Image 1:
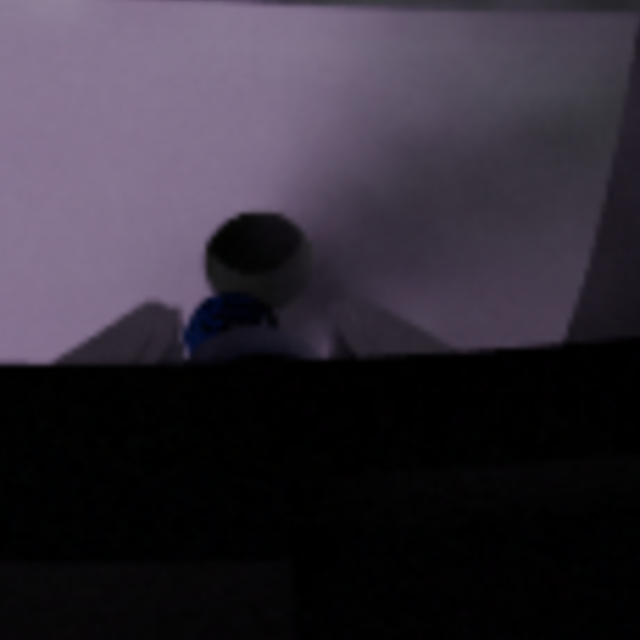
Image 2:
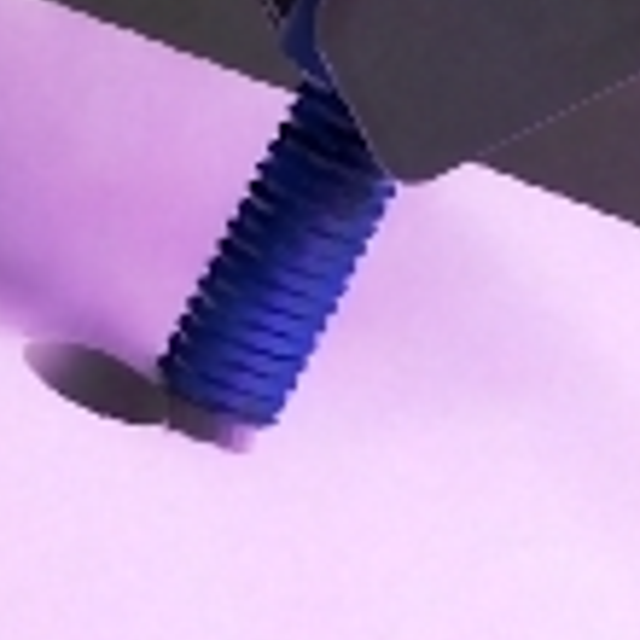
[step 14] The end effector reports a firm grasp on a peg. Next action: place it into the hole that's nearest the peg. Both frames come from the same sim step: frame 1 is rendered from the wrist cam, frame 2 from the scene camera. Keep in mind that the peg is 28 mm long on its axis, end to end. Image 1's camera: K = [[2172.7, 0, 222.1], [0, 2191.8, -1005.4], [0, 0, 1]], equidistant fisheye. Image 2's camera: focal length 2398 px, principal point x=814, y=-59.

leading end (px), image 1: x=231, y=334
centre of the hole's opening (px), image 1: x=259, y=262
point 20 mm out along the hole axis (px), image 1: x=269, y=322
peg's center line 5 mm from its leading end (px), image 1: x=236, y=349
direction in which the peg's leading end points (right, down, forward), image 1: [-0.07, 0.34, 0.94]
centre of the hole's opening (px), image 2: x=97, y=379
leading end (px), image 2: x=215, y=394
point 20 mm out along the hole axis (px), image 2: x=264, y=78
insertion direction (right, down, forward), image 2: [-0.49, 0.87, 0.07]
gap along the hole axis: 2 mm
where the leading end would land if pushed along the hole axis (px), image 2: x=199, y=422
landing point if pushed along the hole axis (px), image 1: x=230, y=328
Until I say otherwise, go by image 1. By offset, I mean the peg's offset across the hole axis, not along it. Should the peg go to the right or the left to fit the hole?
It should go to the right.
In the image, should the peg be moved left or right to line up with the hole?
Right
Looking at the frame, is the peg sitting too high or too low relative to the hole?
Too low
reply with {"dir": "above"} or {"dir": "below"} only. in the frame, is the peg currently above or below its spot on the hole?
{"dir": "below"}
